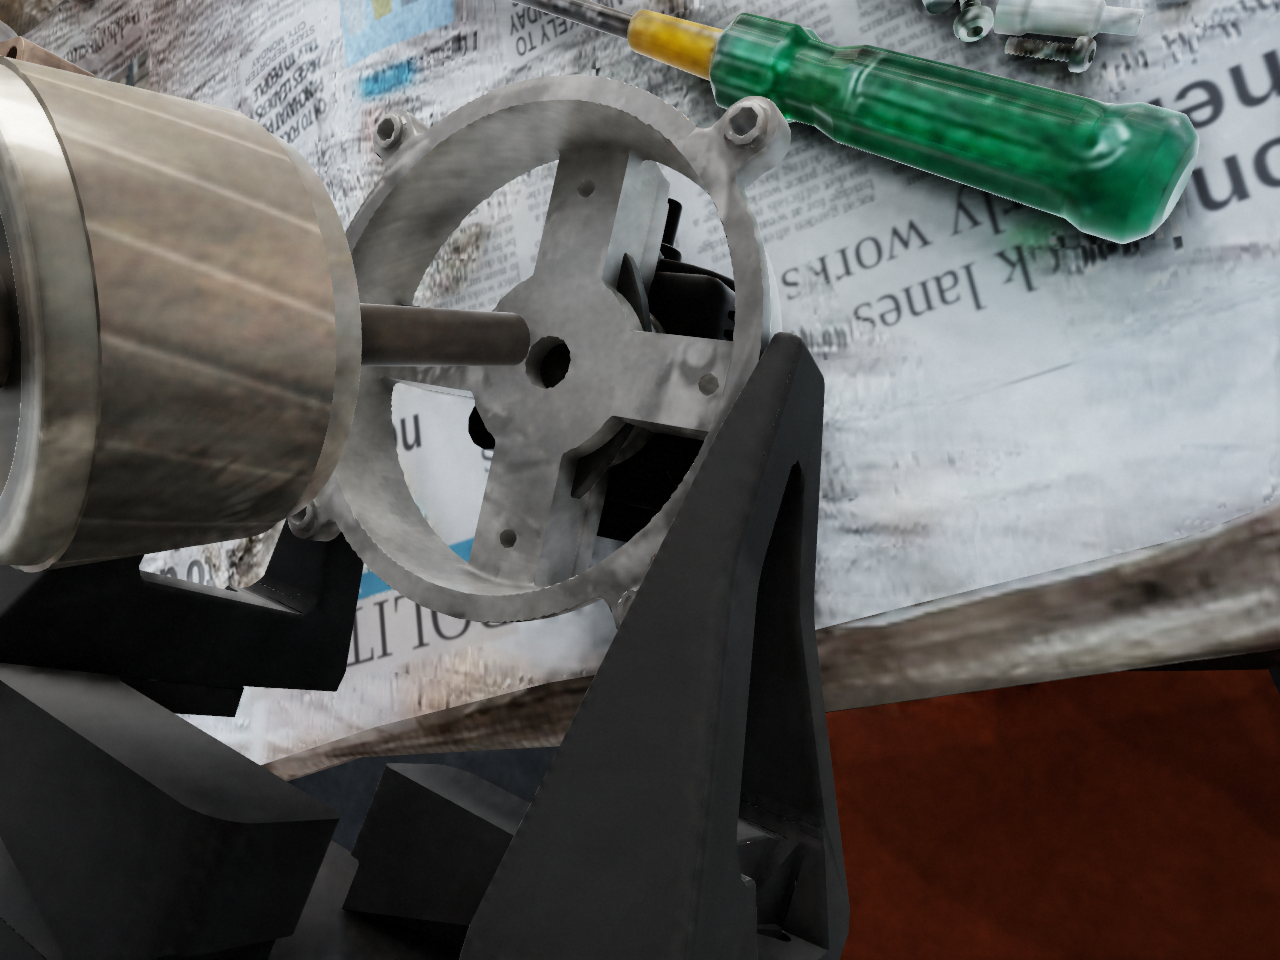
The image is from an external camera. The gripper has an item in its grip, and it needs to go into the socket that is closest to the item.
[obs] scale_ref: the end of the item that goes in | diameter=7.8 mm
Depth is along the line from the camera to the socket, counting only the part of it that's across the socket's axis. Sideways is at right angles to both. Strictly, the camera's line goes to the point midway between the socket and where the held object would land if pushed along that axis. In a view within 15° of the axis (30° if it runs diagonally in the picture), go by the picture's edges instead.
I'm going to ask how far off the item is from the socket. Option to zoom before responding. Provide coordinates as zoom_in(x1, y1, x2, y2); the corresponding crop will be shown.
zoom_in(360, 190, 600, 430)
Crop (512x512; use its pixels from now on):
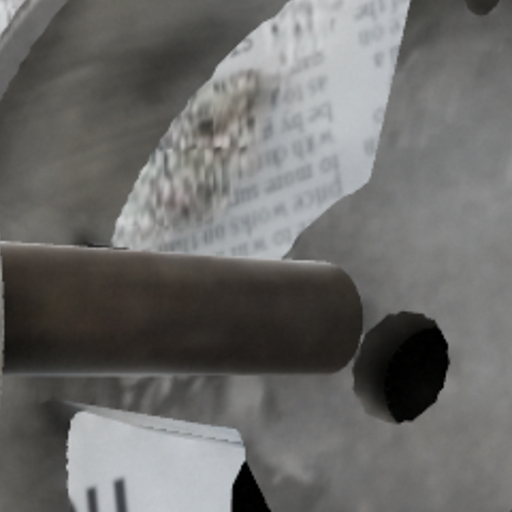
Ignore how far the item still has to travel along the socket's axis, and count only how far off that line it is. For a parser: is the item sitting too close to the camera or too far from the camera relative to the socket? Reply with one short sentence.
It is too far from the camera.
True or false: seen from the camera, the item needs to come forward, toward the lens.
True
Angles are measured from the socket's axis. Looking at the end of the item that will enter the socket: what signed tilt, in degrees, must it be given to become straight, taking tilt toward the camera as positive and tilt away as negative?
-4°
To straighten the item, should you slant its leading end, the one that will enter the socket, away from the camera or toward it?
away
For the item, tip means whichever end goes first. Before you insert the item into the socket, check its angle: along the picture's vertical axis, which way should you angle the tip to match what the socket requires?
Down
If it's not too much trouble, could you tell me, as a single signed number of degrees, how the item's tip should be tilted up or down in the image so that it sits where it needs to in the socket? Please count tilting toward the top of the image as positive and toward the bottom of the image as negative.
-16°
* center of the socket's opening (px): (400, 367)
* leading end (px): (323, 319)
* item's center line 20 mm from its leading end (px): (86, 311)
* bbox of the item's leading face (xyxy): [284, 262, 363, 374]
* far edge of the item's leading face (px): (286, 301)
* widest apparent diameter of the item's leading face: 113 px
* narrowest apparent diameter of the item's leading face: 78 px
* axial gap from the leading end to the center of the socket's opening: 8 mm
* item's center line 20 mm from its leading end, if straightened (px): (126, 230)
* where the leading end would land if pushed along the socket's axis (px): (387, 347)
